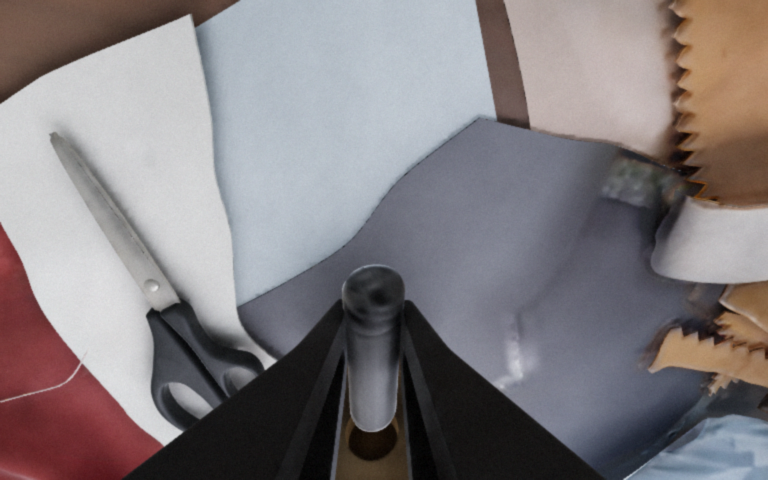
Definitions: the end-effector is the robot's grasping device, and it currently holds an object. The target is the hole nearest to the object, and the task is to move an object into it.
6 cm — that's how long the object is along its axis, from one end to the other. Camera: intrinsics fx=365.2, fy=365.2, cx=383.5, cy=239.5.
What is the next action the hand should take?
Tilt the object's rear end 3.4° left and 16.0° towards the camera, pivoting on its leading end. Move the object 0.004 m towards the camera. Then guide it straight in.
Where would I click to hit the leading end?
(372, 415)
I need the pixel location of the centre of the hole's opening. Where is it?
(372, 430)
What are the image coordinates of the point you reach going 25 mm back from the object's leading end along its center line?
(372, 366)
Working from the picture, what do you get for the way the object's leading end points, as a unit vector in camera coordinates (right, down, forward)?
[-0.01, 0.86, 0.51]
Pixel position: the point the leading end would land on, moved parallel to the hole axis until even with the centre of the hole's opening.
(372, 419)
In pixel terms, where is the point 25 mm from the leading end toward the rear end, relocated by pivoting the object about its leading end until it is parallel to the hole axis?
(369, 387)
